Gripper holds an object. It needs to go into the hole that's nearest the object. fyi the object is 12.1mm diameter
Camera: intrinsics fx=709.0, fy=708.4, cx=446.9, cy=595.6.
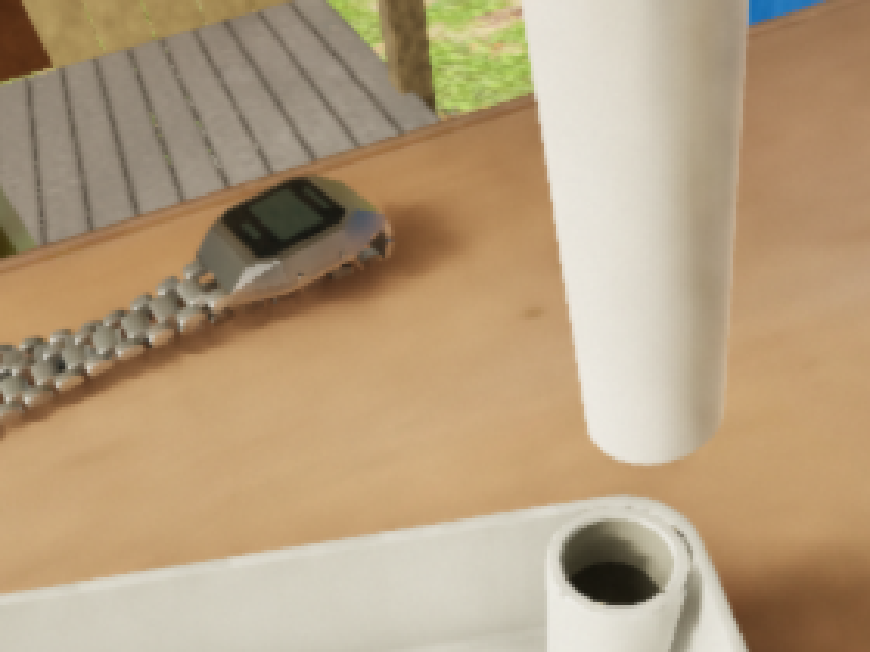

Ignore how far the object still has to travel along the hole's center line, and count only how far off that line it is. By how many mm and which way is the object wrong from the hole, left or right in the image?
1.4 mm right
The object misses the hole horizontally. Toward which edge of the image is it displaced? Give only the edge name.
right
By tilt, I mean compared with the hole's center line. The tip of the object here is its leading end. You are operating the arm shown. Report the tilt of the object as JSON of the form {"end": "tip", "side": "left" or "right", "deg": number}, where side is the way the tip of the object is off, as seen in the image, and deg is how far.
{"end": "tip", "side": "right", "deg": 8.4}
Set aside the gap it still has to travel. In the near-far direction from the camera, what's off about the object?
It's too far from the camera.
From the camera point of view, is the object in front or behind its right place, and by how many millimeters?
Behind, 2.7 mm
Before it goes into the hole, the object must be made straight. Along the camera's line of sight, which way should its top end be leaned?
Away from the camera
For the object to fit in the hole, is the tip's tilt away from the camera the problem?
Yes
